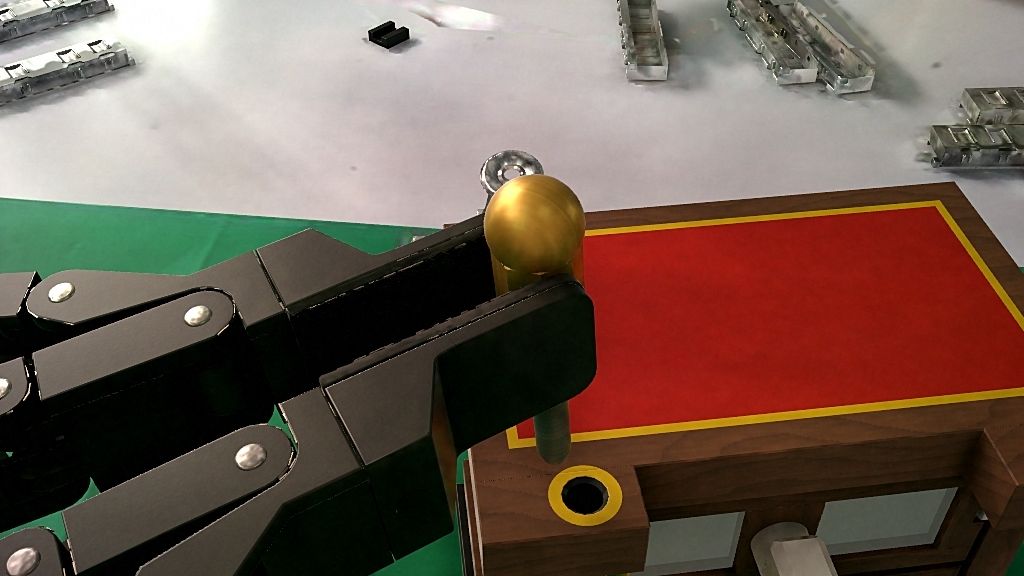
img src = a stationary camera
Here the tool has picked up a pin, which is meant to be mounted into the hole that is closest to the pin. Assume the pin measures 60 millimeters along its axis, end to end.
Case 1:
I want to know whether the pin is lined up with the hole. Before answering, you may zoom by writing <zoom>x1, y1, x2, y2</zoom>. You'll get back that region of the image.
<zoom>450, 380, 640, 570</zoom>
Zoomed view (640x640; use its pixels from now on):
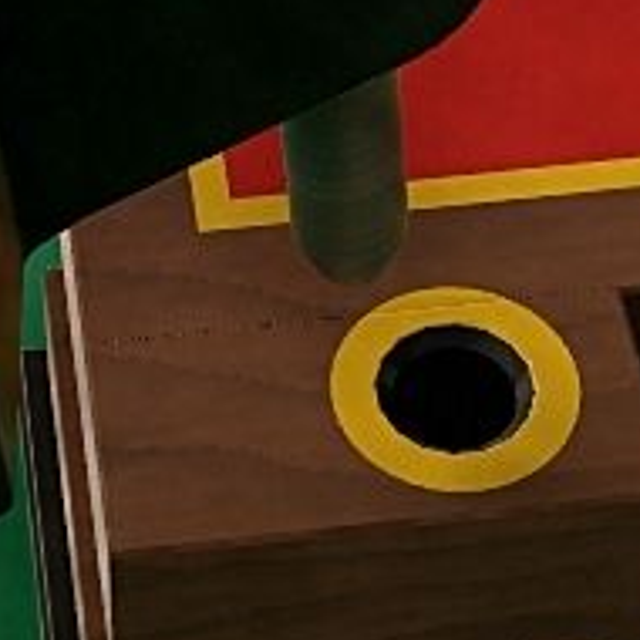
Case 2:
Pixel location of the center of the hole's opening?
[455, 386]
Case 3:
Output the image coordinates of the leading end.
[352, 256]
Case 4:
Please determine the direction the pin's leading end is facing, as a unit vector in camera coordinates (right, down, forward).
[0.08, 0.71, 0.70]
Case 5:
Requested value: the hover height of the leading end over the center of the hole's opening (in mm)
7.4
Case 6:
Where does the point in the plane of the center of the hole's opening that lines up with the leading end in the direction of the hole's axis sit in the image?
[350, 345]
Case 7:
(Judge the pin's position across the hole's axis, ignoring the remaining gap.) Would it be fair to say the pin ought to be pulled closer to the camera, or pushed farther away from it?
pulled
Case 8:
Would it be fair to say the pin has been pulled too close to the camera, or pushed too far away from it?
pushed
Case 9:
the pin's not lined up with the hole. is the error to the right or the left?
to the left
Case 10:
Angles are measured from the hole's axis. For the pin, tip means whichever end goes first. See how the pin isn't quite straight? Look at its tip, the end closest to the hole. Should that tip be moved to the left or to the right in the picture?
Left
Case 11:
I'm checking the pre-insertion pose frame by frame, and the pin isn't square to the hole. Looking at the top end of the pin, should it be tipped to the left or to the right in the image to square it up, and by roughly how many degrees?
To the right, about 4°
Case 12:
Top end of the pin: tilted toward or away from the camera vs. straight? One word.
toward
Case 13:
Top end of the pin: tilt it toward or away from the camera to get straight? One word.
away
